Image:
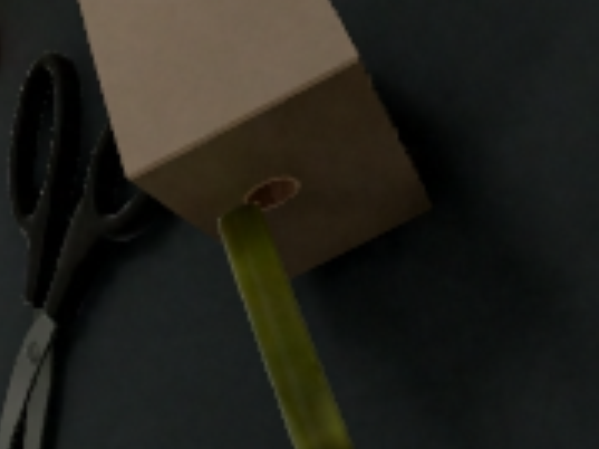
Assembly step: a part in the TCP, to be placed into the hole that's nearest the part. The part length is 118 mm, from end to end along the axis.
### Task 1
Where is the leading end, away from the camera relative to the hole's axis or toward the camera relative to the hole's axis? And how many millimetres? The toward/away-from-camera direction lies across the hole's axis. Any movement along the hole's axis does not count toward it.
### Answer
toward, 2 mm

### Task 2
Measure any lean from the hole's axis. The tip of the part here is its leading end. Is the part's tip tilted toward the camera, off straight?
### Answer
No.

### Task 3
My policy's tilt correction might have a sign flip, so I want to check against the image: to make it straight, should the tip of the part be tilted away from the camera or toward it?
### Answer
The tip should be tilted toward the camera.

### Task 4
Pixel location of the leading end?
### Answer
(237, 211)

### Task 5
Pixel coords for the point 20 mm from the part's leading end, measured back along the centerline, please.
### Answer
(277, 318)

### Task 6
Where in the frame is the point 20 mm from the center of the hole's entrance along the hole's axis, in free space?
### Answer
(316, 302)

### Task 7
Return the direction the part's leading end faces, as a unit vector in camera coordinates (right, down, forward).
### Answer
[-0.31, -0.66, 0.68]

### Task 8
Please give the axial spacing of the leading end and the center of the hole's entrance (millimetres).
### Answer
2 mm

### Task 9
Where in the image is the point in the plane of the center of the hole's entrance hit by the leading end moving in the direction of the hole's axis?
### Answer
(234, 203)
